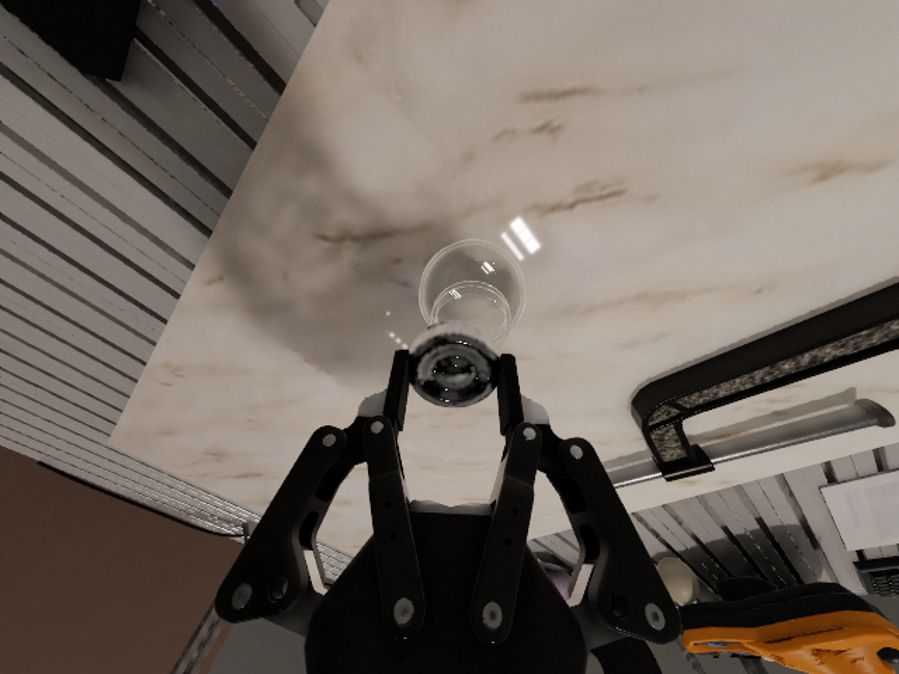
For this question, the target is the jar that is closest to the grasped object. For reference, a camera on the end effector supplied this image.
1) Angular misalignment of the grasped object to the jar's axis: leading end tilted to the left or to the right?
Left
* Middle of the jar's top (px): (470, 328)
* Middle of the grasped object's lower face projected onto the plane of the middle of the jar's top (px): (455, 349)

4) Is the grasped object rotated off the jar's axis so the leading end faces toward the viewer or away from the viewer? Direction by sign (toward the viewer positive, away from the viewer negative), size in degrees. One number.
-2

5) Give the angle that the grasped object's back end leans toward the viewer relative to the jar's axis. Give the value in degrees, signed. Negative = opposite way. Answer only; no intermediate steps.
2
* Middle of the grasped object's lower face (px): (454, 359)

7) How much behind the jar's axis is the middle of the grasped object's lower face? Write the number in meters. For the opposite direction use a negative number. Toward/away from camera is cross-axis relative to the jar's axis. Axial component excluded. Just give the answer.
0.0153

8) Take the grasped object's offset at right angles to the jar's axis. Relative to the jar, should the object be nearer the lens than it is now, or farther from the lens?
Nearer
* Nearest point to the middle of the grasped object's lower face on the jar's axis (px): (469, 339)
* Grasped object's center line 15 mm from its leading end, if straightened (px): (452, 376)
